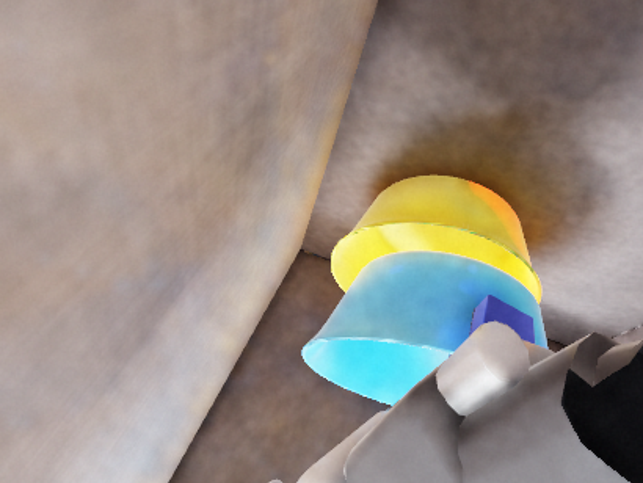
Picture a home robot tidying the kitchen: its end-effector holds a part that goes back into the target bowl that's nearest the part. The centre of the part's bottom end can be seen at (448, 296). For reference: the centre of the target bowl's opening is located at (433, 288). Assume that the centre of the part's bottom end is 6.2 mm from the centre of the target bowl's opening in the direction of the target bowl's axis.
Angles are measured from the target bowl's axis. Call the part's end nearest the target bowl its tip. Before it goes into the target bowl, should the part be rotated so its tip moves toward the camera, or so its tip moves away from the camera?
It should be rotated so its tip moves away from the camera.

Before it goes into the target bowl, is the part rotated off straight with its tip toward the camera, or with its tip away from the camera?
It's rotated with its tip toward the camera.
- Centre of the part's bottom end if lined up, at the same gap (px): (432, 298)
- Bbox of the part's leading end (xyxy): [364, 247, 536, 332]
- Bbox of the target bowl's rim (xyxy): [334, 222, 536, 332]
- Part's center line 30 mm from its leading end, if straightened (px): (439, 354)
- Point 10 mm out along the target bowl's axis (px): (430, 304)
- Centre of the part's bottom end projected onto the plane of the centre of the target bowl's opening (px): (449, 286)
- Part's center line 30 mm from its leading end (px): (436, 355)
